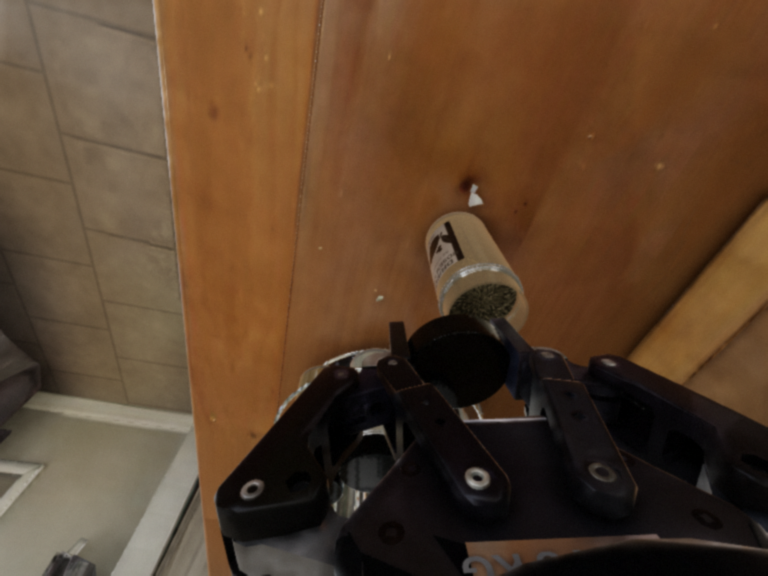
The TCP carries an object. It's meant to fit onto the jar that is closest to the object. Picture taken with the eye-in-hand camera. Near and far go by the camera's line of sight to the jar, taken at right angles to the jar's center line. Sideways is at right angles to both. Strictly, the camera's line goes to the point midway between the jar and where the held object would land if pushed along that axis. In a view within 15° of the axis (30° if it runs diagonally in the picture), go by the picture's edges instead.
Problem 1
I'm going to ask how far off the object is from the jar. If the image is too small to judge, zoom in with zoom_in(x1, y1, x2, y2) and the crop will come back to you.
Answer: zoom_in(260, 200, 530, 470)
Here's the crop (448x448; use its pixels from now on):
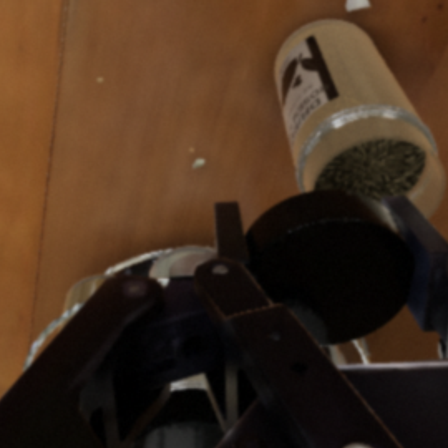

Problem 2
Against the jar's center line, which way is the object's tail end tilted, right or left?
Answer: Right

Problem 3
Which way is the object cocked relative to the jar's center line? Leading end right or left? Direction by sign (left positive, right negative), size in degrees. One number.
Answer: 3

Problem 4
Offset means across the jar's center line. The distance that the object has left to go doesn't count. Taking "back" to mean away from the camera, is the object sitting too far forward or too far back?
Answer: too far back

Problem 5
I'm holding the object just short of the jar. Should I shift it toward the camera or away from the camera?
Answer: I should shift it toward the camera.

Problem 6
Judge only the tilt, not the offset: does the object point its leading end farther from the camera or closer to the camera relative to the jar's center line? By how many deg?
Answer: 0°
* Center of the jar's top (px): (376, 193)
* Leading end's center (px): (319, 255)
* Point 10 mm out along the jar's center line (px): (385, 215)
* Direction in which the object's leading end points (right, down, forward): [-0.05, -0.51, 0.86]
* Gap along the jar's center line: 17 mm
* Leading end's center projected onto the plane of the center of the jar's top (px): (309, 215)
